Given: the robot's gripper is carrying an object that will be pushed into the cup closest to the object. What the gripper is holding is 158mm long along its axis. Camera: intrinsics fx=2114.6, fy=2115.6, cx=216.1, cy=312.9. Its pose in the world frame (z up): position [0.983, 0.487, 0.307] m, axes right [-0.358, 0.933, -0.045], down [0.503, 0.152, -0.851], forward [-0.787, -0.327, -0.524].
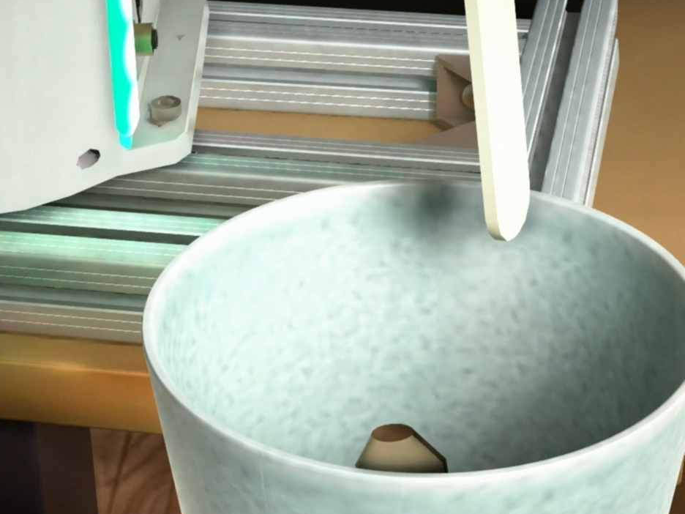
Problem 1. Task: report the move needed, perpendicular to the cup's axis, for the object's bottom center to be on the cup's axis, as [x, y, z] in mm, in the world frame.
[25.1, -7.7, 0.0]
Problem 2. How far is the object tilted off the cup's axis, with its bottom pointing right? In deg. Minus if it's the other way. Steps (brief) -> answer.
Bottom at [510, 234]
30 mm back along its center line: [495, 65]
If it were straight, that would be at [516, 69]
The difference has a component of 20.2 px left
At about 6.35 px/mm, that's 20.2 / 6.35 = 3.2 mm
Its tail end leans asin(3.2 / 30) = 6° that way, so its bottom points right
So: 6
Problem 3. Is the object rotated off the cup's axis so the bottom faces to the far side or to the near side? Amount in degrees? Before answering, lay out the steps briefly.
Bottom at [510, 234]
30 mm back along its center line: [495, 65]
If it were straight, that would be at [516, 69]
The difference has a component of 4.6 px to the far side
At about 2.69 px/mm, that's 4.6 / 2.69 = 1.7 mm
Its tail end leans asin(1.7 / 30) = 3° that way, so its bottom points to the near side
So: 3° to the near side
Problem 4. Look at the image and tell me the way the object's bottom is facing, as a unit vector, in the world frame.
[0.03, 0.12, -0.99]
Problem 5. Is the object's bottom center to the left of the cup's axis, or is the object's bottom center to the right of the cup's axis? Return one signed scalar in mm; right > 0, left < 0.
13.8
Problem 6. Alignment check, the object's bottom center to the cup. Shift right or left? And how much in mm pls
13.8 mm left
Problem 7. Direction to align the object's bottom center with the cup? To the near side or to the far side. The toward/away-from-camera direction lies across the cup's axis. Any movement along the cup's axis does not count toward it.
near side
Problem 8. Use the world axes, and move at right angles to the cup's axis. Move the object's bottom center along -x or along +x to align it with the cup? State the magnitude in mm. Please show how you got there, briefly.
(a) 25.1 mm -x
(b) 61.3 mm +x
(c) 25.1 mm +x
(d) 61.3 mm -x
Move right ≈ -13.8 mm, along [-0.25, 0.97, 0.00]
Move to the far side ≈ -22.3 mm, along [-0.97, -0.25, 0.00]
x: -13.8 × -0.25 + -22.3 × -0.97 = 25.1 mm
So: c
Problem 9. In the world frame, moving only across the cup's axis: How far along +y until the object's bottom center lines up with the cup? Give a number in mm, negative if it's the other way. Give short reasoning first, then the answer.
Move right ≈ -13.8 mm, along [-0.25, 0.97, 0.00]
Move to the far side ≈ -22.3 mm, along [-0.97, -0.25, 0.00]
y: -13.8 × 0.97 + -22.3 × -0.25 = -7.8 mm
So: -7.8
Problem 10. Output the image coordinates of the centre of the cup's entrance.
[423, 312]
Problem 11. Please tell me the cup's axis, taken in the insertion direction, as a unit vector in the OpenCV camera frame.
[0.04, 0.85, 0.52]
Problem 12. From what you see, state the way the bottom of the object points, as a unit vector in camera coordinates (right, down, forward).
[0.14, 0.88, 0.46]
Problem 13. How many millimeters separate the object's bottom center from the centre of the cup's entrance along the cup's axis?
1.7 mm
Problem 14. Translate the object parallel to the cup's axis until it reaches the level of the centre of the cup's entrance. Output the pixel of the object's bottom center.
[510, 243]
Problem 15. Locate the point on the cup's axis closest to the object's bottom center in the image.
[423, 302]
